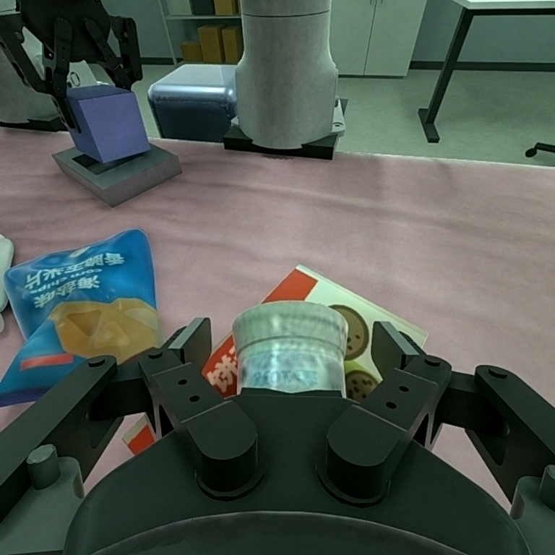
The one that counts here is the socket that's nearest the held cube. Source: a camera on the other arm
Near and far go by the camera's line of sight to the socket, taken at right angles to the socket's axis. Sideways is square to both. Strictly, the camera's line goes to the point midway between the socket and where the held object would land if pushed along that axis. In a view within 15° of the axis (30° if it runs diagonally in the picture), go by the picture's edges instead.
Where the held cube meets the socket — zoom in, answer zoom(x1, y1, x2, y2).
zoom(40, 70, 200, 230)
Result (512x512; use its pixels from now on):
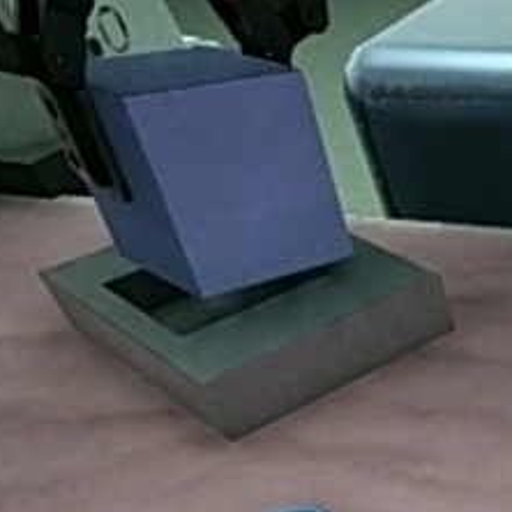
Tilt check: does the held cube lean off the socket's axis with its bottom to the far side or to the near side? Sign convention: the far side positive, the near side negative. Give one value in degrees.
-4
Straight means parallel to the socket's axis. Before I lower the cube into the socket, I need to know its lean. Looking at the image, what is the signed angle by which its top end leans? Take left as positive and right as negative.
-6°
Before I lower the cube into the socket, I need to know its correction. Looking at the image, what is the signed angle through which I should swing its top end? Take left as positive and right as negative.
6°
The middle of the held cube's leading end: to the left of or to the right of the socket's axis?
Right
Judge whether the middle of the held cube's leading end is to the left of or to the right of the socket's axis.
Right
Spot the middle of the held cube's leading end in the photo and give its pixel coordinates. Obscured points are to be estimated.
(238, 256)
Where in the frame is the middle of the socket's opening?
(216, 278)
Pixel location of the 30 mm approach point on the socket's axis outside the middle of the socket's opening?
(180, 204)
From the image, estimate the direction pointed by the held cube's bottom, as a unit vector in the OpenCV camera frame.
[-0.02, 0.73, 0.69]
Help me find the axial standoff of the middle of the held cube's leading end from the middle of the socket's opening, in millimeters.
6 mm
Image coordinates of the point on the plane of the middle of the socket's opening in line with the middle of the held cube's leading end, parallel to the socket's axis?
(245, 271)
